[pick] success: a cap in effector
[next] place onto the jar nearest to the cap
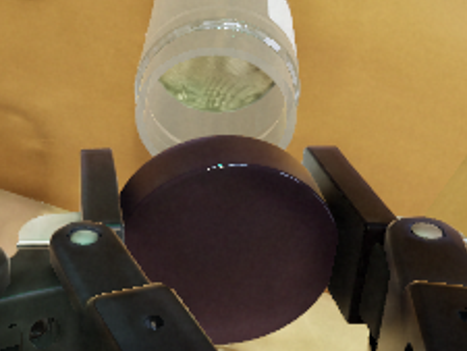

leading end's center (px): (215, 227)
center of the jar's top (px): (214, 118)
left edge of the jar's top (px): (134, 115)
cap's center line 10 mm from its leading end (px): (223, 256)
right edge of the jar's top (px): (296, 121)
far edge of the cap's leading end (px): (212, 308)
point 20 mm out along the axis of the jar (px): (211, 165)
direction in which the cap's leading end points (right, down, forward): [0.01, -0.48, 0.88]
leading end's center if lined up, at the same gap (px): (209, 206)
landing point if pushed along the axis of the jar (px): (218, 137)
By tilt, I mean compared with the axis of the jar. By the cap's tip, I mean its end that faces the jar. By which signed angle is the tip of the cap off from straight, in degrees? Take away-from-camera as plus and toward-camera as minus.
+5°
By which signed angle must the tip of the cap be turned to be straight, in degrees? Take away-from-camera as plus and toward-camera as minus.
-5°
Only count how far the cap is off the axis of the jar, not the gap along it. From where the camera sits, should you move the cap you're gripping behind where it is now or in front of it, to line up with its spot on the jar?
In front
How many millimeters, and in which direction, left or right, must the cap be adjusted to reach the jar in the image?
1.4 mm, left
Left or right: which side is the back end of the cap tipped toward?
Right
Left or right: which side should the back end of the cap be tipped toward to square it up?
Left
